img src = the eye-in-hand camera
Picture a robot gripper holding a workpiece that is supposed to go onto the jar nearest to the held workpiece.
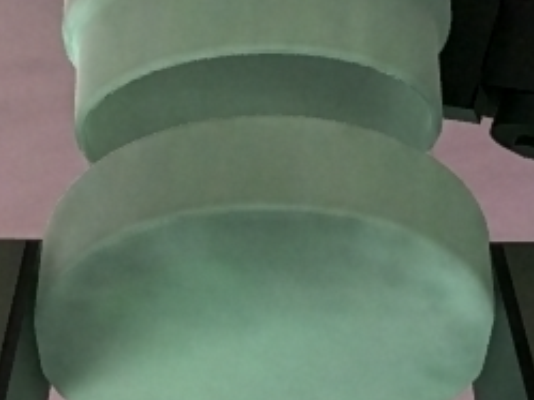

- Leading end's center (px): [265, 256]
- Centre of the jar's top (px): [260, 138]
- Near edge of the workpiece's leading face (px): [261, 109]
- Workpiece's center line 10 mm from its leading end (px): [266, 324]
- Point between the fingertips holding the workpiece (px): [262, 318]
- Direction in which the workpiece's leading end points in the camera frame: [0.00, -0.80, 0.60]
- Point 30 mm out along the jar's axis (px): [266, 369]
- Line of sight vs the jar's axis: 65°
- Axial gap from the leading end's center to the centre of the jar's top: 15 mm
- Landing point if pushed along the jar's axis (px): [262, 146]
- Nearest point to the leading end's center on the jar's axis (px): [263, 249]
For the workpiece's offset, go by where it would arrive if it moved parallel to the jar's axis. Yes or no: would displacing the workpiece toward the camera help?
Yes
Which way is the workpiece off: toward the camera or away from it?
Away from the camera, 2 mm.
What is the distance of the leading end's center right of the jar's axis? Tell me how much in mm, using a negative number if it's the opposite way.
0
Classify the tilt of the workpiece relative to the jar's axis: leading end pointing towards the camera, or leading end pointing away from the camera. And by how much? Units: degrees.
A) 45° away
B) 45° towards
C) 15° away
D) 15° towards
C
